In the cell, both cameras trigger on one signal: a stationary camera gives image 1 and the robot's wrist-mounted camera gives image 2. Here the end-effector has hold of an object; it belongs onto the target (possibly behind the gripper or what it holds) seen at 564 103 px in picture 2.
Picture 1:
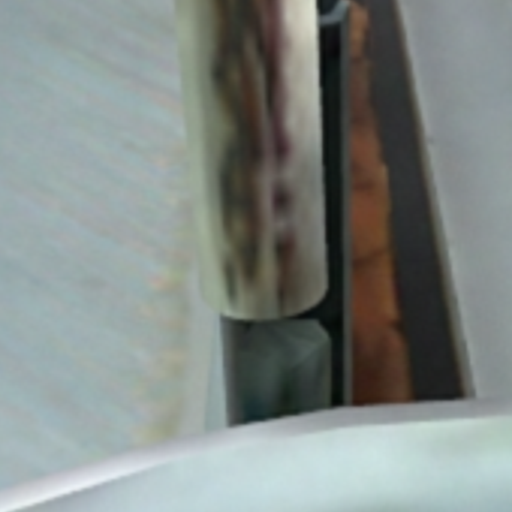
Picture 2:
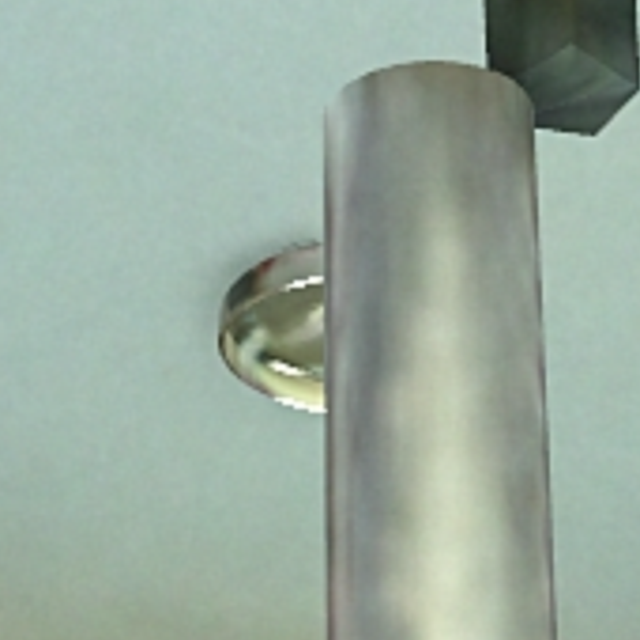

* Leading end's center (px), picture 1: [264, 287]
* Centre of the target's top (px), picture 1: [282, 334]
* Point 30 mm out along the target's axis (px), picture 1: [269, 28]
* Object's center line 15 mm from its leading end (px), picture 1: [255, 148]
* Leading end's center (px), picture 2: [427, 120]
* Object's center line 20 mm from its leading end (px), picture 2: [435, 434]
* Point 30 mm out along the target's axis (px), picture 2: [573, 585]
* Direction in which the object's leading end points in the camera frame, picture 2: [0.00, -0.94, 0.34]
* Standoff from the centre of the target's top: 1 mm
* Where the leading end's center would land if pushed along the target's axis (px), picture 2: [427, 106]
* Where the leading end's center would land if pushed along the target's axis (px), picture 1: [264, 295]
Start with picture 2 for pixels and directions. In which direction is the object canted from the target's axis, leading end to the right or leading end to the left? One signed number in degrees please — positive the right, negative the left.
-1.5
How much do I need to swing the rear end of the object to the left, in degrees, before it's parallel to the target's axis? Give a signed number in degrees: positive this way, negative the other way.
+1.5
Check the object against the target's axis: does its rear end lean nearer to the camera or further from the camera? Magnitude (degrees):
1.0° further
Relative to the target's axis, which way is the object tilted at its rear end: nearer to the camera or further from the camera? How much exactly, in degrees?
1.0° further
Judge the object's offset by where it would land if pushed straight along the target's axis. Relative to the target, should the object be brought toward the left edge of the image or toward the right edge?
It should be brought toward the right edge.
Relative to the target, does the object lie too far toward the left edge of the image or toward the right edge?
It lies too far toward the left edge.
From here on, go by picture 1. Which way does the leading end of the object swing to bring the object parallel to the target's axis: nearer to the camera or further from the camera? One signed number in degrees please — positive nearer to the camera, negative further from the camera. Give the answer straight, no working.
+1.6
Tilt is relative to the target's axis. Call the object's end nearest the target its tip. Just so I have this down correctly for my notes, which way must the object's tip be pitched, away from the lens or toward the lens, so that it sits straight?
Toward
